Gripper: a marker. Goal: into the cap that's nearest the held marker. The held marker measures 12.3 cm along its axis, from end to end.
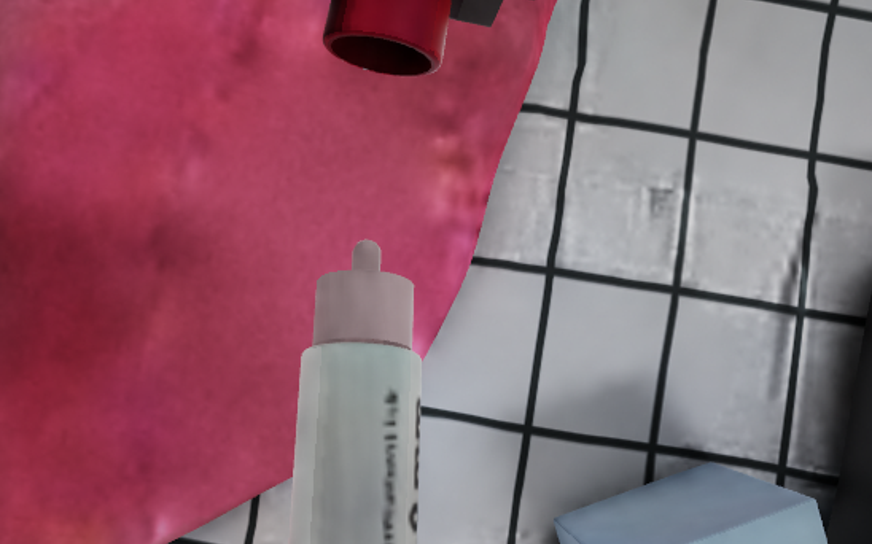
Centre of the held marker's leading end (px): [367, 240]
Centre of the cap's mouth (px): [381, 56]
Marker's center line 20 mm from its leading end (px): [360, 392]
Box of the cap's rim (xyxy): [331, 35, 431, 75]
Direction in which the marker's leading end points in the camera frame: [0.03, -0.96, 0.27]
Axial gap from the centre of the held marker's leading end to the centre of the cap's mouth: 2.5 cm
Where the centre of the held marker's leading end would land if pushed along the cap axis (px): [403, 52]

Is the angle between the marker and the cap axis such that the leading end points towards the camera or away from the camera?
Away

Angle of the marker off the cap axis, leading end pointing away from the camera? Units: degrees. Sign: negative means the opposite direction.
15

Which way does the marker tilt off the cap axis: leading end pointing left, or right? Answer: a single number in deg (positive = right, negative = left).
-7

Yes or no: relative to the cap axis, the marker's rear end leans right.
Yes

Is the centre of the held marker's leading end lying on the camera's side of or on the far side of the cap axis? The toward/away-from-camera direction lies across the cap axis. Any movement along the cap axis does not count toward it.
Camera's side

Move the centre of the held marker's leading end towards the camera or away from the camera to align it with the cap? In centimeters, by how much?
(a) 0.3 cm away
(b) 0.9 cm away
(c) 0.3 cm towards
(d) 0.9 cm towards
a
